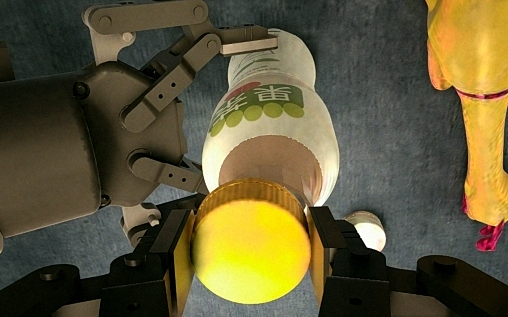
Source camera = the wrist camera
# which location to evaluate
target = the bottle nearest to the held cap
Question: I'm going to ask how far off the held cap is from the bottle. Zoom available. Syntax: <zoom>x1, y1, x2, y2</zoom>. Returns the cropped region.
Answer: <zoom>170, 107, 380, 317</zoom>
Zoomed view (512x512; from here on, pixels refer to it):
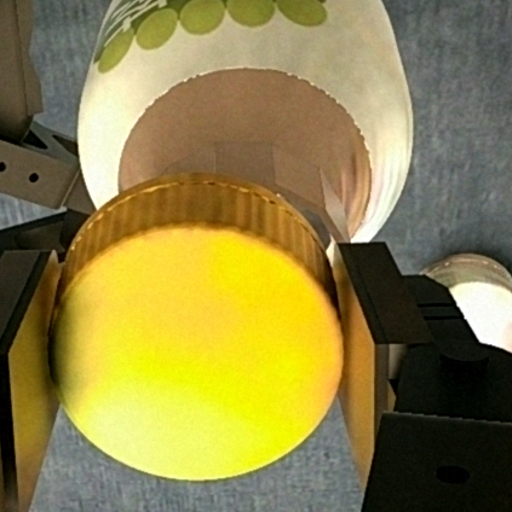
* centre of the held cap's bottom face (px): (197, 297)
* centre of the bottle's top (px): (243, 277)
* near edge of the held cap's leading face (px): (196, 170)
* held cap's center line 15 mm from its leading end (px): (195, 353)
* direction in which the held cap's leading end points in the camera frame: [0.01, -0.35, 0.94]
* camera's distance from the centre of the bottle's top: 17.2 cm
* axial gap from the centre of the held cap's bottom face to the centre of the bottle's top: 9.9 mm
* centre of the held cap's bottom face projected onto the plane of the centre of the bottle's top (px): (198, 259)
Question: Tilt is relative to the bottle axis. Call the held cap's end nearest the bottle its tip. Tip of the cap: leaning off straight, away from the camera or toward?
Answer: Away
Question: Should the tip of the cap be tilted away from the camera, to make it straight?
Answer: No
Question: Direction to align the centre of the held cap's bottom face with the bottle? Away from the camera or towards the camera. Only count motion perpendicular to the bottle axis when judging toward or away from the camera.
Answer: away
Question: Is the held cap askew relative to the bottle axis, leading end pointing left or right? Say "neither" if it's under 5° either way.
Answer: neither
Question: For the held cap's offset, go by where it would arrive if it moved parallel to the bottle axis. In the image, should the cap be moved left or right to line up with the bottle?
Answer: Right
